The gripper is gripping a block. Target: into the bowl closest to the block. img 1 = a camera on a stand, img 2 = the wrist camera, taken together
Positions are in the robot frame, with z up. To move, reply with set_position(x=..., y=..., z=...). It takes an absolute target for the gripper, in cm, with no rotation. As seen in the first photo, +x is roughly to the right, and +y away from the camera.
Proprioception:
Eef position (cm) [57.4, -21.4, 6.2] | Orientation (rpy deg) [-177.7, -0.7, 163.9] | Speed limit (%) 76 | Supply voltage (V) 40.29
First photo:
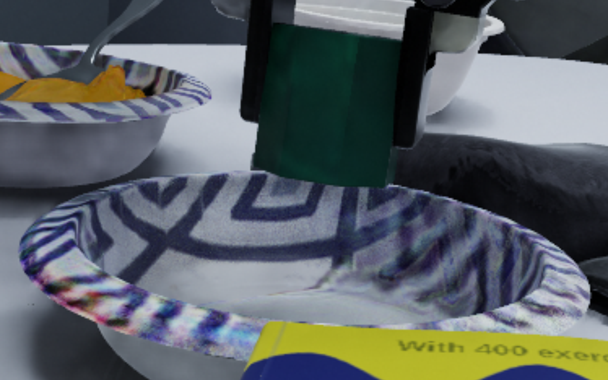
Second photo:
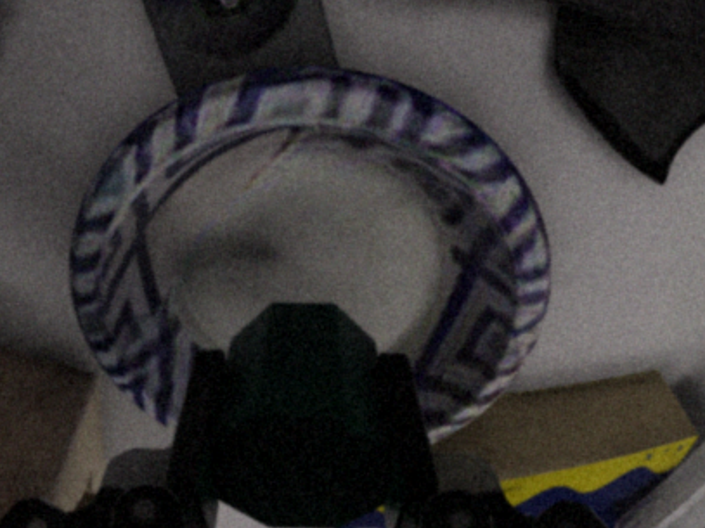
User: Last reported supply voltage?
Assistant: 40.29 V
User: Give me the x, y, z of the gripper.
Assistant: [57.4, -21.4, 6.2]
